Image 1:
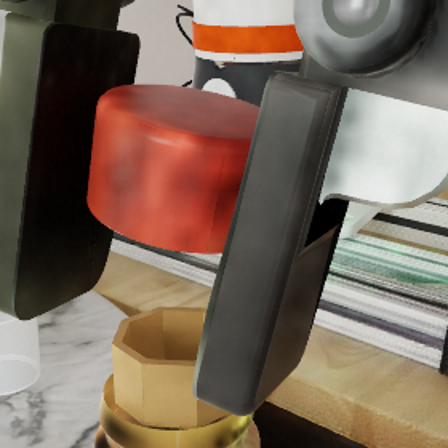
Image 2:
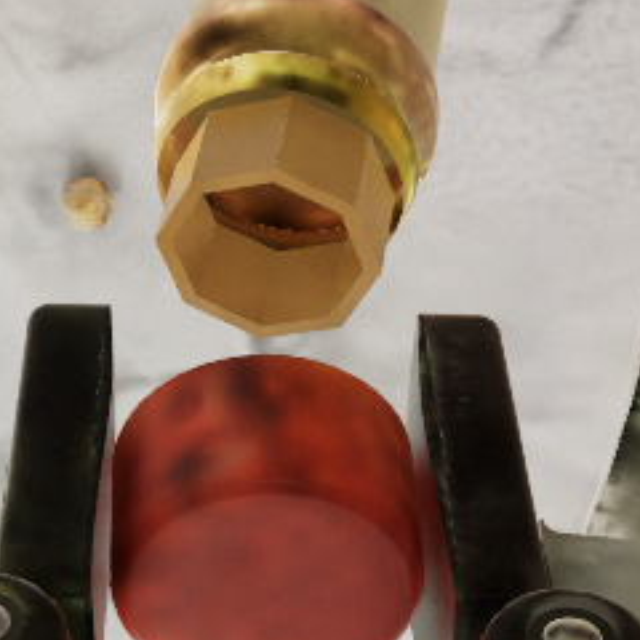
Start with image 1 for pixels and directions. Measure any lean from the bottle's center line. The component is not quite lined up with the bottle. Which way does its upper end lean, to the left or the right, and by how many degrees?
To the right, 11°
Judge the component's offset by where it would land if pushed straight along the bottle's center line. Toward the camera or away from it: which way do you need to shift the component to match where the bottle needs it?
Away
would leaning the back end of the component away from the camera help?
yes
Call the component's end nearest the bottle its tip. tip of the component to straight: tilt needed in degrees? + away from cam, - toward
-4°
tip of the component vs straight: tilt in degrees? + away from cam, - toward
+4°
